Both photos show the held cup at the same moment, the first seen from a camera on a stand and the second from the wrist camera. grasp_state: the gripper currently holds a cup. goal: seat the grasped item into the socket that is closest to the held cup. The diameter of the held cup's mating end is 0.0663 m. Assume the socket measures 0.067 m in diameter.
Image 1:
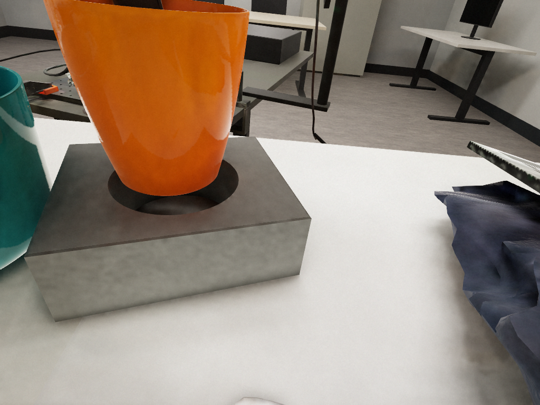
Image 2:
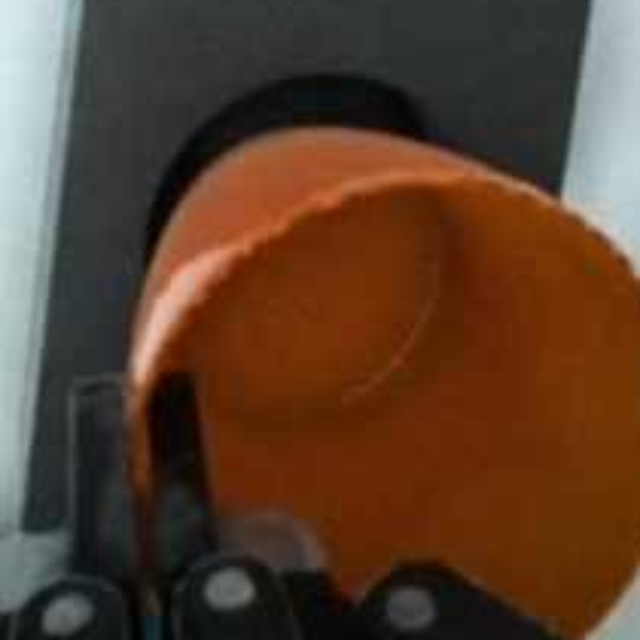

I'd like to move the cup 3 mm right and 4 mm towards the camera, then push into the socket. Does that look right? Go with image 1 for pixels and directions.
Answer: Yes. It's already straight, so go ahead.

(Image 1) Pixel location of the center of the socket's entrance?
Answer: [176, 177]

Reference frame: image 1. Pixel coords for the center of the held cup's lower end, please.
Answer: [170, 171]

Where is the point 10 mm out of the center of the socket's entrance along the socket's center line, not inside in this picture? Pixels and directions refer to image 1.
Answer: [175, 160]

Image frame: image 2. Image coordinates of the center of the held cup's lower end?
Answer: [297, 259]

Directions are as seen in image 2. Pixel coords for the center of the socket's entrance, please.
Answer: [320, 246]

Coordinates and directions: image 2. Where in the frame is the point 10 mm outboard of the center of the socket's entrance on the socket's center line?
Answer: [333, 264]

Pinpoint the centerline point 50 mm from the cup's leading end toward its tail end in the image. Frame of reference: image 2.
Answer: [365, 370]

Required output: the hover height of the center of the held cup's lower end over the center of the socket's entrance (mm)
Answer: 1 mm

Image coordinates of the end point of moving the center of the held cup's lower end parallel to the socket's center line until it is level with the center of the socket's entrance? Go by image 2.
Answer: [296, 257]

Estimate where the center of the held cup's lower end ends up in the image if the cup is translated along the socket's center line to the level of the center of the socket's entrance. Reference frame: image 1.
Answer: [171, 173]

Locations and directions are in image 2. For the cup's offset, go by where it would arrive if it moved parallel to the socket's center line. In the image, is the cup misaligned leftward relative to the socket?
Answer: Yes

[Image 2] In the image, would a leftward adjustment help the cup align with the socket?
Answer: No

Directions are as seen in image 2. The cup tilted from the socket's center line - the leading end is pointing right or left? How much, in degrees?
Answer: 0 degrees
